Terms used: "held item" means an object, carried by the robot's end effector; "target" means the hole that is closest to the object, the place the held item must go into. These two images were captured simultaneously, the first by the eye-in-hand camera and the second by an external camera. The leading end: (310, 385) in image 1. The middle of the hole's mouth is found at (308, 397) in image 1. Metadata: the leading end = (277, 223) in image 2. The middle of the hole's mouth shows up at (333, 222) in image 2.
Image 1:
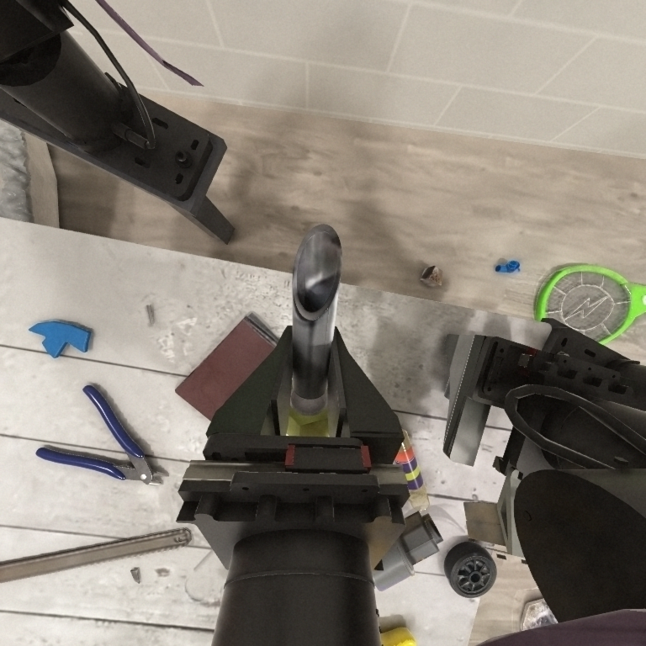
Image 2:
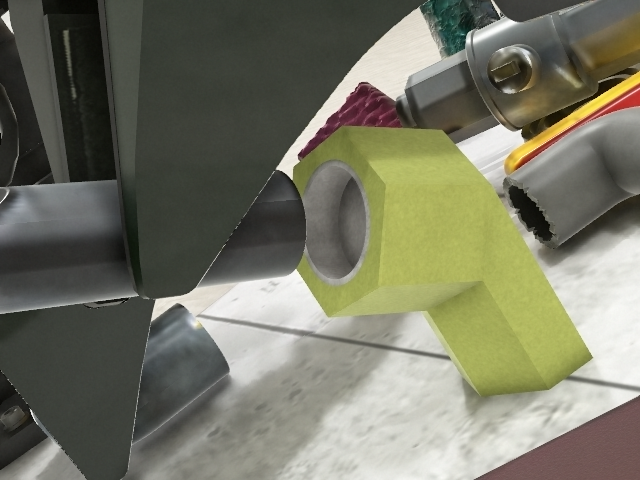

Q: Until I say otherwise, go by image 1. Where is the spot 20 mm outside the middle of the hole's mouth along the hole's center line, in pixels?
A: (310, 381)

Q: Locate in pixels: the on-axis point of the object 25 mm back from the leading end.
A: (311, 360)

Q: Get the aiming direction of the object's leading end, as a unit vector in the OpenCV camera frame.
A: [-0.07, 0.83, 0.55]

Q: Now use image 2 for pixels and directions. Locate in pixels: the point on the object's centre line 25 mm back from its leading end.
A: (184, 232)

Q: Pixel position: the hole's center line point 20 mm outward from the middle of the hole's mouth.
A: (263, 223)

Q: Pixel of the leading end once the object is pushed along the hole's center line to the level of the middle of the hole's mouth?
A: (332, 222)

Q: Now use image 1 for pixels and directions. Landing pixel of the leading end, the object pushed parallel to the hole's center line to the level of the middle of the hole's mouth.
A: (309, 397)

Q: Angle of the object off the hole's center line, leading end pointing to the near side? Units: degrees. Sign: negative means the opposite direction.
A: 4
